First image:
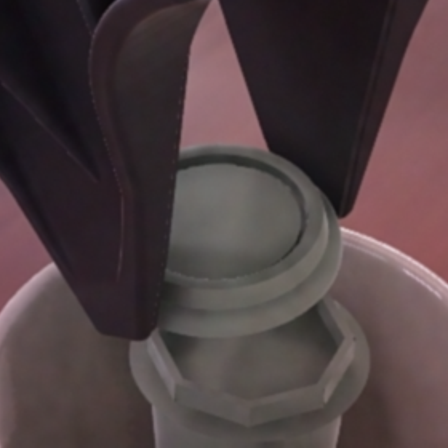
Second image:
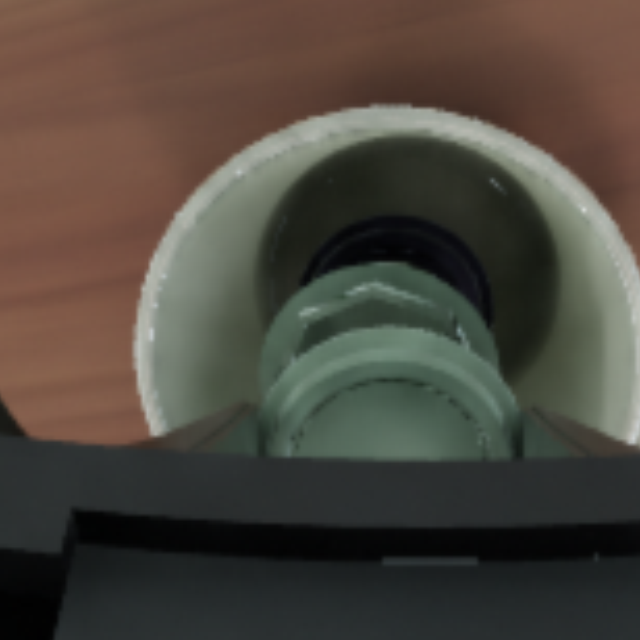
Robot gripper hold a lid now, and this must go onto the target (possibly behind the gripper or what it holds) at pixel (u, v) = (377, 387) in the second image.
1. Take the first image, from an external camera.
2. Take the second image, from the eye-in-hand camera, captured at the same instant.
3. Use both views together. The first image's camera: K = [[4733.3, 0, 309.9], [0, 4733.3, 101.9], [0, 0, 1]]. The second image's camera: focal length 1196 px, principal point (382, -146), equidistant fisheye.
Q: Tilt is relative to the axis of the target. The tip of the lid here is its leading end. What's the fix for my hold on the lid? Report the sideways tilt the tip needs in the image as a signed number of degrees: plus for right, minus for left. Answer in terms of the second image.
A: 3°
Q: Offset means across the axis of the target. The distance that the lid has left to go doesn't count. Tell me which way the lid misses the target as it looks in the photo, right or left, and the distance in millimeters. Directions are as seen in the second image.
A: Right, 3 millimeters
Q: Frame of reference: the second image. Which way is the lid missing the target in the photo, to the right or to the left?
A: It's missing it to the right.
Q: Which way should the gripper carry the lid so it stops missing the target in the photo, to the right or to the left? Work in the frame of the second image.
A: It should carry it to the left.
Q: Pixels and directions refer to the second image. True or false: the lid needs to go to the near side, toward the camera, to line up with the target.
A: True
